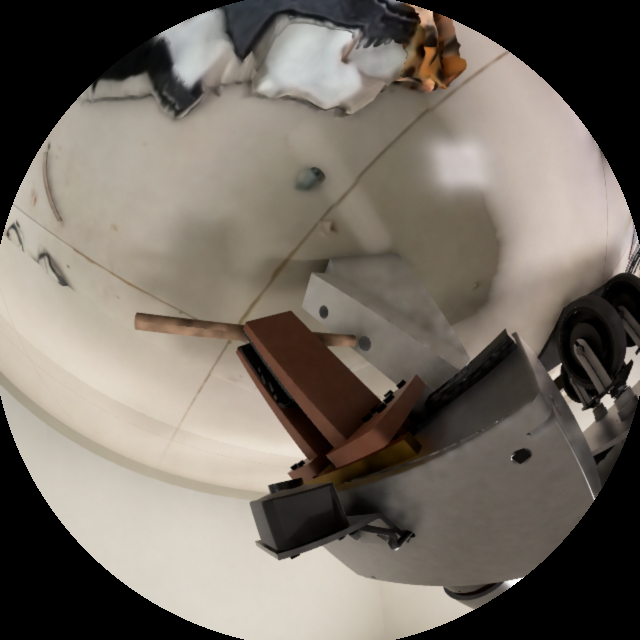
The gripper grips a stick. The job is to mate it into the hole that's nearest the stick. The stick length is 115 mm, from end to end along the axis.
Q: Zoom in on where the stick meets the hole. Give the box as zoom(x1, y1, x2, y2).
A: zoom(300, 280, 400, 380)
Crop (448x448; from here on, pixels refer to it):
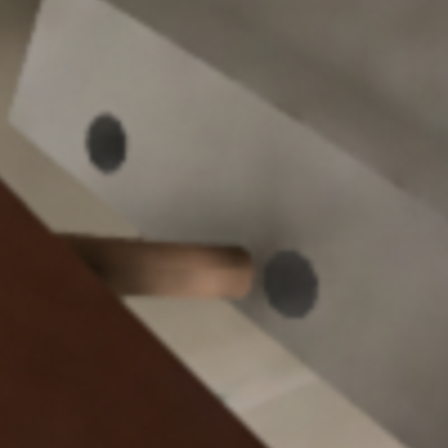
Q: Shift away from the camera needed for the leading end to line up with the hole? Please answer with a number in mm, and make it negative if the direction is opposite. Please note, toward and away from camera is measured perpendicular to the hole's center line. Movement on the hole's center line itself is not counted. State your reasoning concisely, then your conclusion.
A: Leading end at (237, 271), hole at (290, 284)
Gap along the axis ≈ 2.8 mm
Pushed straight in, it lands at (250, 268)
Its miss has a component of 34.9 px farther from the camera
Scale that way ≈ 5.82 px/mm
Offset = 34.9 / 5.82 = 6.0 mm
=> -6.0
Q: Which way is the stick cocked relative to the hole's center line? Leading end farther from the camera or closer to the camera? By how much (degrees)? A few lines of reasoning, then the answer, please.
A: If it were straight, the stick would be seen about 41° from end-on
It's seen about 50° from end-on
Its tail end leans 50 - 41 = 9° farther from the camera, so its leading end points closer to the camera
=> 9 degrees closer
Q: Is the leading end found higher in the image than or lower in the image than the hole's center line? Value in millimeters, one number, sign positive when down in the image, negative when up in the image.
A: -3.3
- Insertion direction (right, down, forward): [0.74, -0.08, 0.67]
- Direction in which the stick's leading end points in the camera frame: [0.85, 0.10, 0.52]
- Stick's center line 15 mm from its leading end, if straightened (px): (159, 289)
